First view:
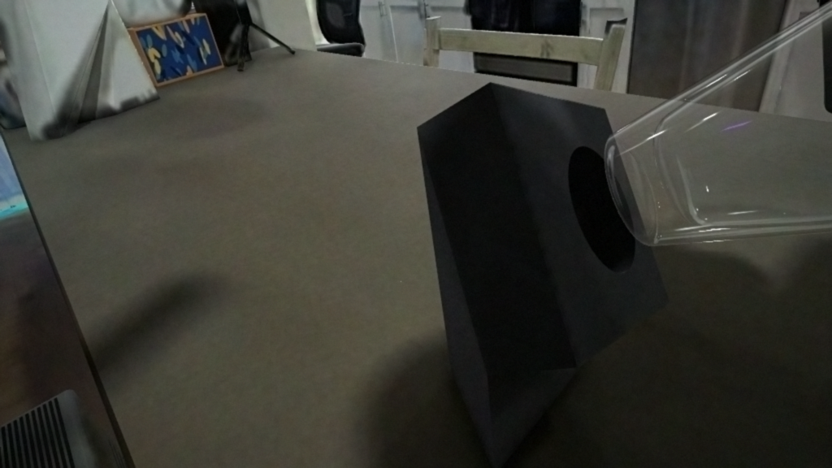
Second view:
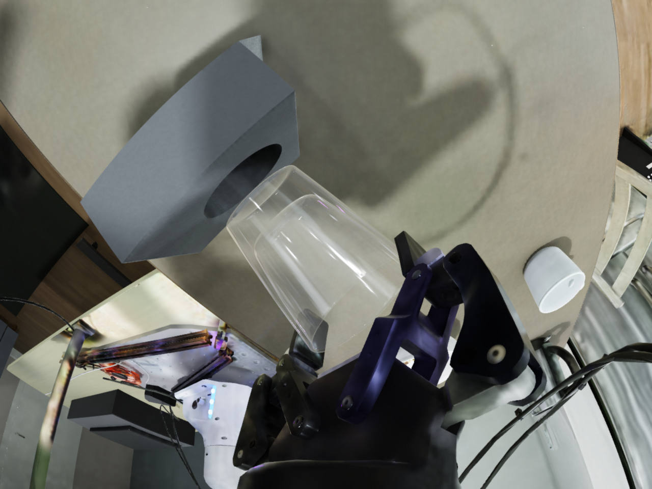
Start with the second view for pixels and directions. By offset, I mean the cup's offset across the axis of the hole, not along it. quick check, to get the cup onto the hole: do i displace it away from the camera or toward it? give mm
away from the camera, 4.2 mm
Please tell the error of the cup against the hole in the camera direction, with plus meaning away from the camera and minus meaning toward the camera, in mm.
-4.2 mm
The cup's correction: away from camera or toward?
Away from the camera.
